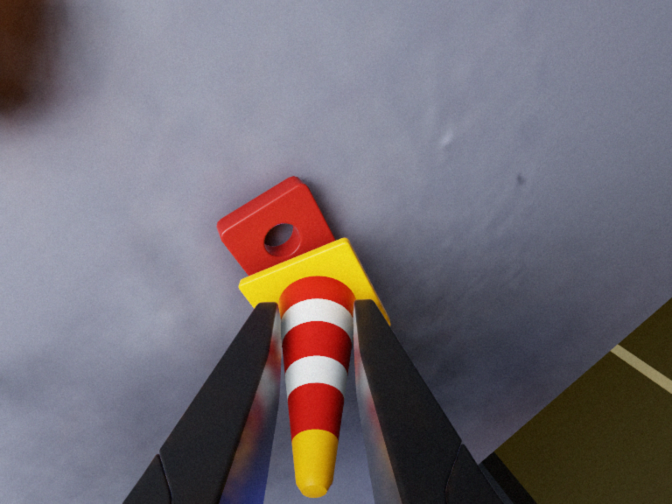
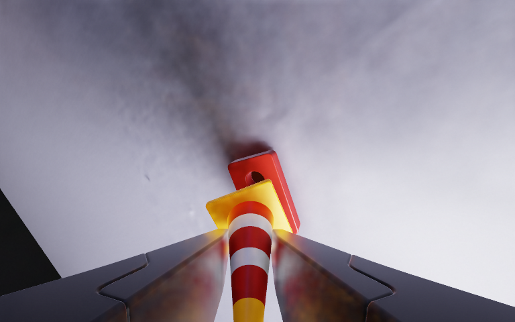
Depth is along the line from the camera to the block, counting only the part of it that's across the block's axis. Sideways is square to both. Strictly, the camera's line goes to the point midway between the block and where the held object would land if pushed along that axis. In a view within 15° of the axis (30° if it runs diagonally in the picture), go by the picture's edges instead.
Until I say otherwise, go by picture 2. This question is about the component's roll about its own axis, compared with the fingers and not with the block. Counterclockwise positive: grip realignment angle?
-24°
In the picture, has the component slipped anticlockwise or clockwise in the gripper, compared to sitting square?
anticlockwise
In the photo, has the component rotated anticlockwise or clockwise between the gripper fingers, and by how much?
It has rotated 24° anticlockwise between the fingers.
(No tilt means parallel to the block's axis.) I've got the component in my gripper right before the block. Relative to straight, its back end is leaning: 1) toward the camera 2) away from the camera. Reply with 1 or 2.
1
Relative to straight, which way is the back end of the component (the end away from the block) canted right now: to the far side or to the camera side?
Camera side
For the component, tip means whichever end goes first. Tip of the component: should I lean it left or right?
Right.
